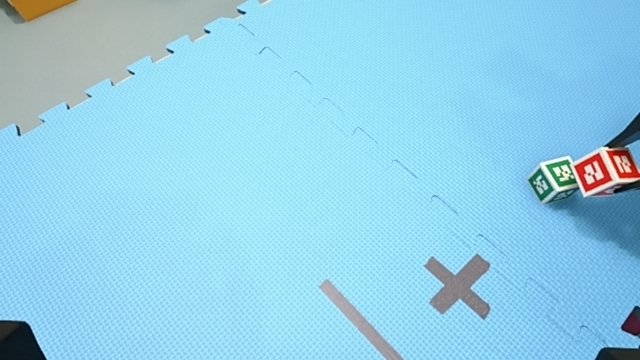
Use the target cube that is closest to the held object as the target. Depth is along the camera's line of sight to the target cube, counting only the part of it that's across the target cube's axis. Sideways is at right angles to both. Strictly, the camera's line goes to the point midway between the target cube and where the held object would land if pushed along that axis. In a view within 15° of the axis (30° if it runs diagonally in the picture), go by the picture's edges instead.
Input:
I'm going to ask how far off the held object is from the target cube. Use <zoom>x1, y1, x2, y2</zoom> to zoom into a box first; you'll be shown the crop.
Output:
<zoom>490, 100, 640, 250</zoom>
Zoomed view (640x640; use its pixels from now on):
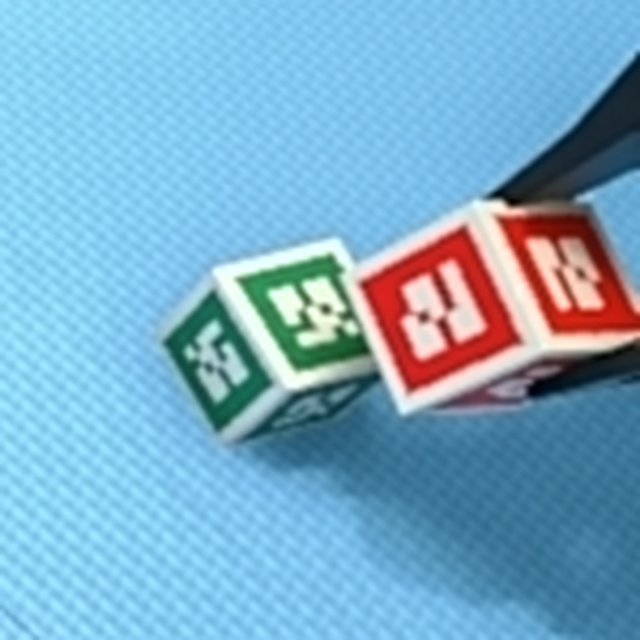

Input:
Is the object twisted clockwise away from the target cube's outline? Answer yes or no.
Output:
Yes

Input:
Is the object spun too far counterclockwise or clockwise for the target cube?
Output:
Clockwise

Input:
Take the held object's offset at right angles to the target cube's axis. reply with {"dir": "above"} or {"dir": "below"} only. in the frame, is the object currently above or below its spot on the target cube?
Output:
{"dir": "below"}

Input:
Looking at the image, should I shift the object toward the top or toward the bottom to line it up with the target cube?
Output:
Shift it toward the top of the image.

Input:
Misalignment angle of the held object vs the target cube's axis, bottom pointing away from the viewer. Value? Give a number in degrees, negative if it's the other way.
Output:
-11

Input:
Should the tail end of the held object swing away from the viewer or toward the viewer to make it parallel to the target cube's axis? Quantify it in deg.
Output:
toward, 11°

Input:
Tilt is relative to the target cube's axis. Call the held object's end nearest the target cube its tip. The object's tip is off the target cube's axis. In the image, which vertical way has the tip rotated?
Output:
Up

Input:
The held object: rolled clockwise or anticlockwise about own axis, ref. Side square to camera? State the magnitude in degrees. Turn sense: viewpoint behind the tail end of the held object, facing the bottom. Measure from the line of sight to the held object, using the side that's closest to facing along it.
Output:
clockwise, 17°

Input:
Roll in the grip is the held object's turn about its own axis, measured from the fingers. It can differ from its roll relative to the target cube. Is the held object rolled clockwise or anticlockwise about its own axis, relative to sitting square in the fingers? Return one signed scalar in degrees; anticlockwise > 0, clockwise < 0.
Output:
-8

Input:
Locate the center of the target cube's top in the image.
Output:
(314, 311)

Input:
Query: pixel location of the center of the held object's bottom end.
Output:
(426, 342)

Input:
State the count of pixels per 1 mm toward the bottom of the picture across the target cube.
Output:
4.7

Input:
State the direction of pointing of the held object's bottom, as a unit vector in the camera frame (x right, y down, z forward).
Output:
[-0.28, 0.41, 0.87]

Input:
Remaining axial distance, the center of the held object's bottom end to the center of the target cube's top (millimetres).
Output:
20.0 mm

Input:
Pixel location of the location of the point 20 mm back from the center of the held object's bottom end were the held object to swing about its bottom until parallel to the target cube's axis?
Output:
(485, 294)

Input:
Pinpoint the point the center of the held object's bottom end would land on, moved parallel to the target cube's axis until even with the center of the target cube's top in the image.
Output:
(372, 385)
